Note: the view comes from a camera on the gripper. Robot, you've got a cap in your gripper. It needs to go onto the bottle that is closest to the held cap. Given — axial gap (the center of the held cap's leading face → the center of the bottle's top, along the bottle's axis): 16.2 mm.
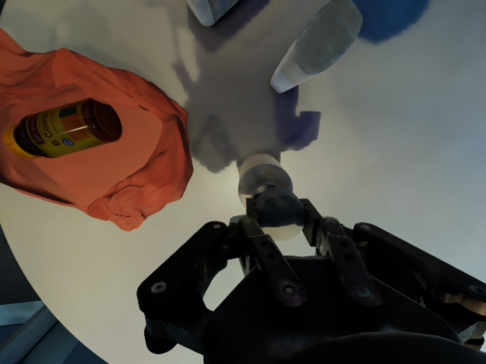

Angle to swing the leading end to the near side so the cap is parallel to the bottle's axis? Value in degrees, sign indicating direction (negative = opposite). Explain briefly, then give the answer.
Leading end at (276, 208)
10 mm back along its center line: (278, 213)
If it were straight, that would be at (278, 213)
The difference has a component of 0.2 px to the far side
At about 1.13 px/mm, that's 0.2 / 1.13 = 0.2 mm
Its back end leans asin(0.2 / 10) = 1° that way, so its leading end points to the near side
Final answer: -1
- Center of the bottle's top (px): (268, 200)
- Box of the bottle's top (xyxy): [251, 184, 285, 216]
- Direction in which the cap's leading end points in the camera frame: [0.00, -0.33, 0.95]
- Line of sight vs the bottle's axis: 24°
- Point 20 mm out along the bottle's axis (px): (271, 210)
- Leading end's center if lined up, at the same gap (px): (270, 208)
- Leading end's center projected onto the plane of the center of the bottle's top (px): (273, 200)
